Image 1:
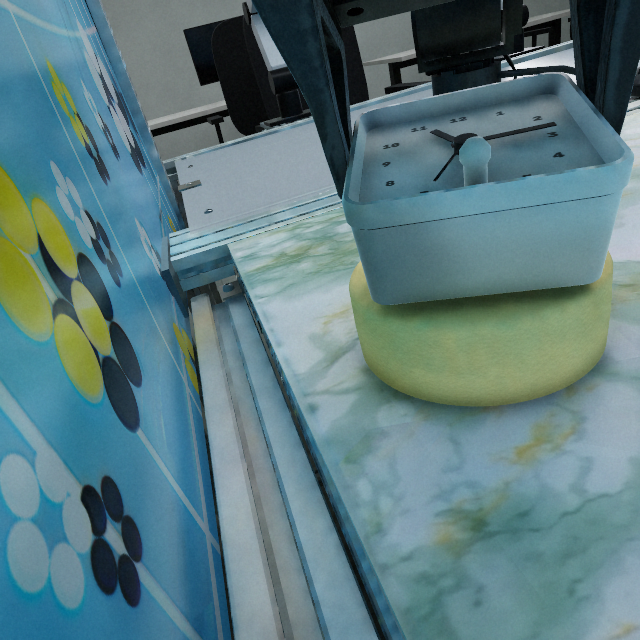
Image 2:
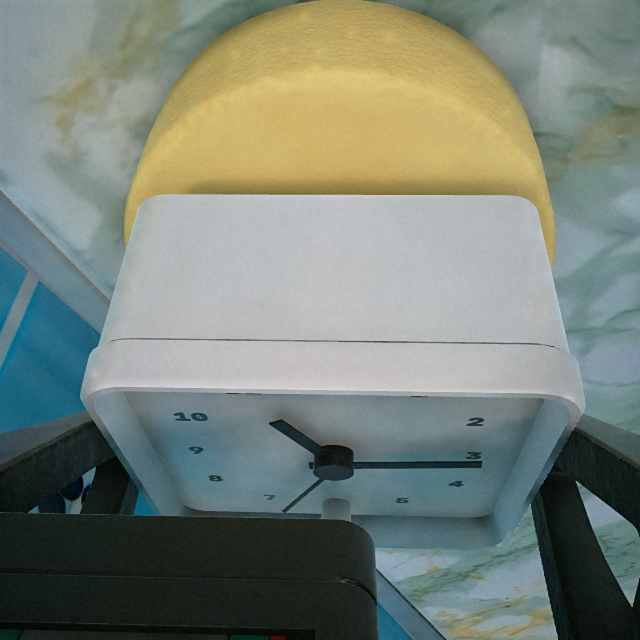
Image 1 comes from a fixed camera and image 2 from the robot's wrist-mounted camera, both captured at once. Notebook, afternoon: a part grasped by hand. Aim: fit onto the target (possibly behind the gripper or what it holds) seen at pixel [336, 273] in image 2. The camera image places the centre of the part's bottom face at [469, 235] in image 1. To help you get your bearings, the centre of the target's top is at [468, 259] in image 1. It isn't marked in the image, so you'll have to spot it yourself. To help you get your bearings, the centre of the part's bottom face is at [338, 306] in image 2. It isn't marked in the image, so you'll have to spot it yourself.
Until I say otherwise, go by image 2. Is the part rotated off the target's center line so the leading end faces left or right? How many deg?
1 degree left
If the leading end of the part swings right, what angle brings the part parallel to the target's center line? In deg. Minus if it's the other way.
1
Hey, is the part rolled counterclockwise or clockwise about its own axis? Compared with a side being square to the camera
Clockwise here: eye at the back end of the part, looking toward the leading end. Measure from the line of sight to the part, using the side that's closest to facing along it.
counterclockwise
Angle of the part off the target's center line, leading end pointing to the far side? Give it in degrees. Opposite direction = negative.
-12
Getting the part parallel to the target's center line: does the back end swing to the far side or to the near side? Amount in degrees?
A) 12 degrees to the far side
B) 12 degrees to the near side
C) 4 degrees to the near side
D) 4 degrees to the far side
B
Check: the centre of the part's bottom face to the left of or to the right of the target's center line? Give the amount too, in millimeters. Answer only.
1 mm right
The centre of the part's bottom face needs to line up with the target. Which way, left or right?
left
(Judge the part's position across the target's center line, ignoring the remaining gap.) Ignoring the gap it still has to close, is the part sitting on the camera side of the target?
No
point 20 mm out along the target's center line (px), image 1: [465, 212]
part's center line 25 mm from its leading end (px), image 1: [467, 178]
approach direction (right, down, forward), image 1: [0.22, 0.85, 0.48]
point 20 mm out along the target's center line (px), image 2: [332, 333]
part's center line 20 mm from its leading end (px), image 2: [335, 383]
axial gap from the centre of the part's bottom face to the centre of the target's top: 11 mm
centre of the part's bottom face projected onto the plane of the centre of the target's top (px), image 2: [339, 276]
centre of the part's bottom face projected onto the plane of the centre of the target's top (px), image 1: [471, 259]
